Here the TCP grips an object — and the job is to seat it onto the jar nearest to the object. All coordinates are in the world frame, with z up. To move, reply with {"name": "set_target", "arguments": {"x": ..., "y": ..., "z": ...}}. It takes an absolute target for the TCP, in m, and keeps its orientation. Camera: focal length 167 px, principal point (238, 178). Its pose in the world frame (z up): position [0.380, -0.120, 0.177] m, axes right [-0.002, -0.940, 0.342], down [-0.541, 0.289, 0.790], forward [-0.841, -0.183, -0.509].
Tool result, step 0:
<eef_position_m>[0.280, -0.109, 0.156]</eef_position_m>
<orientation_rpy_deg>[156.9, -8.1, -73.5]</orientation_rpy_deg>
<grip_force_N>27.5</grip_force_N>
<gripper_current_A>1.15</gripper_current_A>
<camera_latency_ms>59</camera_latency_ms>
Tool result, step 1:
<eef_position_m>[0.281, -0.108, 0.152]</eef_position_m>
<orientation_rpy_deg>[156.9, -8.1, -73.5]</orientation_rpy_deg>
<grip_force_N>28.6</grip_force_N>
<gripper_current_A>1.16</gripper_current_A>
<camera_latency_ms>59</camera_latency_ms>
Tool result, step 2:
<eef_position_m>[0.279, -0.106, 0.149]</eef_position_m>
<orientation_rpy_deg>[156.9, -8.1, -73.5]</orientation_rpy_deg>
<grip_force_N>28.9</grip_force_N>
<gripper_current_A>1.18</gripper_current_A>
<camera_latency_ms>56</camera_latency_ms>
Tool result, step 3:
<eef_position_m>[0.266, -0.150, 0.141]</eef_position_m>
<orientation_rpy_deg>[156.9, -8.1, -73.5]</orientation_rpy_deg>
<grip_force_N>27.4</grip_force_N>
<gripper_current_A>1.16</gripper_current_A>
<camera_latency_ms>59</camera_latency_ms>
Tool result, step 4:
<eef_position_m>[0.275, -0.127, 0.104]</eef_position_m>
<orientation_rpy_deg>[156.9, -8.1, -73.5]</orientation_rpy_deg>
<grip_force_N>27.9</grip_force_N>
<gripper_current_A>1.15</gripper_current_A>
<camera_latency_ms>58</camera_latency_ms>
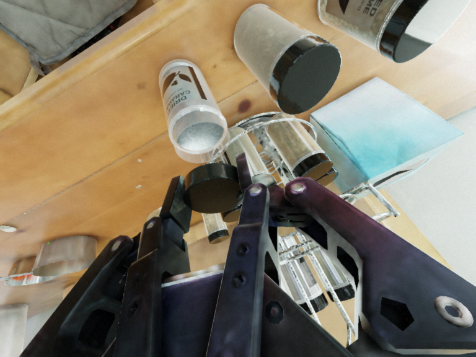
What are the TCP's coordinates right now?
[0.275, -0.127, 0.104]
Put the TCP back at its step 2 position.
{"name": "set_target", "arguments": {"x": 0.279, "y": -0.106, "z": 0.149}}
